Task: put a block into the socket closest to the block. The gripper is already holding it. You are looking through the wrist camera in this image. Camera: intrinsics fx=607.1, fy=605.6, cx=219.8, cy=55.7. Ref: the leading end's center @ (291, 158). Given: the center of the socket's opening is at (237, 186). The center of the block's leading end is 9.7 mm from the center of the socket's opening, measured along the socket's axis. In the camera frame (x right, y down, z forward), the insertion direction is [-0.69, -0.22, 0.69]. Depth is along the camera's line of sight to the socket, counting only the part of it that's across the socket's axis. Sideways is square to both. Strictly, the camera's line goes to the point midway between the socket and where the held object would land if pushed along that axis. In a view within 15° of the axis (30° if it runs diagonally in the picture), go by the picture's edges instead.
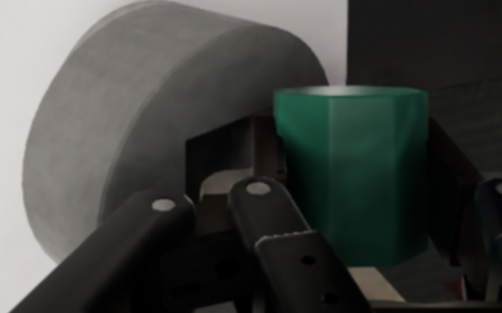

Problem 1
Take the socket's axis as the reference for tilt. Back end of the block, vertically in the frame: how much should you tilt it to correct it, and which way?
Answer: 11°, down

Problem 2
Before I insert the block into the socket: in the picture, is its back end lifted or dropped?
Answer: Lifted

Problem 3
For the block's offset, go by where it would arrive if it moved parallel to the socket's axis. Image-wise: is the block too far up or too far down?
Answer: Too far up

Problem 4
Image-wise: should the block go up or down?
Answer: Down

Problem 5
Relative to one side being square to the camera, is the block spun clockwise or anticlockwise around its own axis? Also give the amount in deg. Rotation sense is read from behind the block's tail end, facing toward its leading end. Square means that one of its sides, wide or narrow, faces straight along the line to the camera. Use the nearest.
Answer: 12° anticlockwise

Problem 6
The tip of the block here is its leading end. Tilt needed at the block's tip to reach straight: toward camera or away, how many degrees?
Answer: Toward, 6°

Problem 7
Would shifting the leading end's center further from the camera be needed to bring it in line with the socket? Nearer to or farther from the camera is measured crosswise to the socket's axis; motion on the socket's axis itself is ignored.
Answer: no

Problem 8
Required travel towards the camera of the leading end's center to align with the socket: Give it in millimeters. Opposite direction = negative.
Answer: 4.3

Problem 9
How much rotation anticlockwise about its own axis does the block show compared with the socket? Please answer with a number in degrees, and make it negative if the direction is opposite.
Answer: -12

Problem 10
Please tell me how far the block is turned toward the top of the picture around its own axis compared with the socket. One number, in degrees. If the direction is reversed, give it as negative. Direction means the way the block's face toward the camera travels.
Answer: 12

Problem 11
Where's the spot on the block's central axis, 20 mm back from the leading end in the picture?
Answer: (352, 167)

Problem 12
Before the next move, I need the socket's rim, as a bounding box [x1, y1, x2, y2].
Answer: [184, 100, 285, 279]

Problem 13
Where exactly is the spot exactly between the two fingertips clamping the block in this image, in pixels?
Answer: (339, 146)

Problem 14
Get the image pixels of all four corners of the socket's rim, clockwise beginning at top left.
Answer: (184, 139), (285, 100), (280, 223), (185, 279)

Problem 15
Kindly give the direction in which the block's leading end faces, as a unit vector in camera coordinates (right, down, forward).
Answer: [-0.69, 0.01, 0.72]

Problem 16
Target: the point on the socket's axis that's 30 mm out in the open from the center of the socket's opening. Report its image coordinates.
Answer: (323, 230)

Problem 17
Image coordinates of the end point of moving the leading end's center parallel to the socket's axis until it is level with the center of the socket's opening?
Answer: (265, 147)

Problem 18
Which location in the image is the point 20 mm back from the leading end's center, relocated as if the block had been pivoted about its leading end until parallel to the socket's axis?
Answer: (351, 184)

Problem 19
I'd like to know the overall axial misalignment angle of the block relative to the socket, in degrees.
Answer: 13
